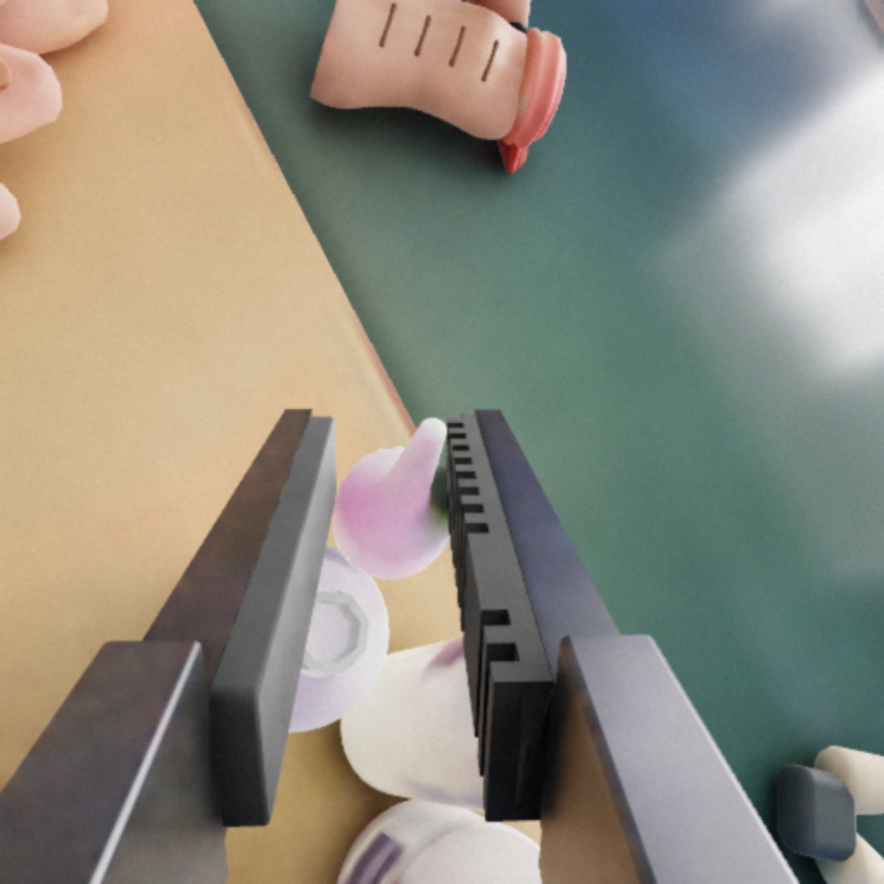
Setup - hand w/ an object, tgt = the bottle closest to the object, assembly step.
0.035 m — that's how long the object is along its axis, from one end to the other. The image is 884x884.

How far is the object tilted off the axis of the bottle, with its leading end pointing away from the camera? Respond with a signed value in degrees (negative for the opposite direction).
+9
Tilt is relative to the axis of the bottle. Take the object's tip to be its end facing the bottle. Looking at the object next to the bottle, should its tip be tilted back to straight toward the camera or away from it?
Its tip should be tilted back toward the camera.
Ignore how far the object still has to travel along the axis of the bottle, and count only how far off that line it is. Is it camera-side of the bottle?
No.
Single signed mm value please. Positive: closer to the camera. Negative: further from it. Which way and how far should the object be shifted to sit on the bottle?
8.8
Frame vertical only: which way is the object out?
Toward the top
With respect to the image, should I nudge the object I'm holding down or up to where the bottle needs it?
down
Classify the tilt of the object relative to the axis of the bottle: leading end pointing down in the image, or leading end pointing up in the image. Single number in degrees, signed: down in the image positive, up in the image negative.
+10
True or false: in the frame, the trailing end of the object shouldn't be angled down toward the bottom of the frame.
False
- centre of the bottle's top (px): [330, 631]
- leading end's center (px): [388, 523]
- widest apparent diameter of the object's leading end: 114 px
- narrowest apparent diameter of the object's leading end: 110 px
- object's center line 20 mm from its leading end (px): [408, 477]
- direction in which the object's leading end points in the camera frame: [-0.18, 0.38, 0.91]
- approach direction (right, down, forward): [-0.38, 0.26, 0.89]
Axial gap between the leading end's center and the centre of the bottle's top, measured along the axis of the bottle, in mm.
Hard to tell from nearly end-on: about 12 to 25 mm. A side view would help.
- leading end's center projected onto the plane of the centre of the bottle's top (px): [359, 538]
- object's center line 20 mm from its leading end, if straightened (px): [441, 496]
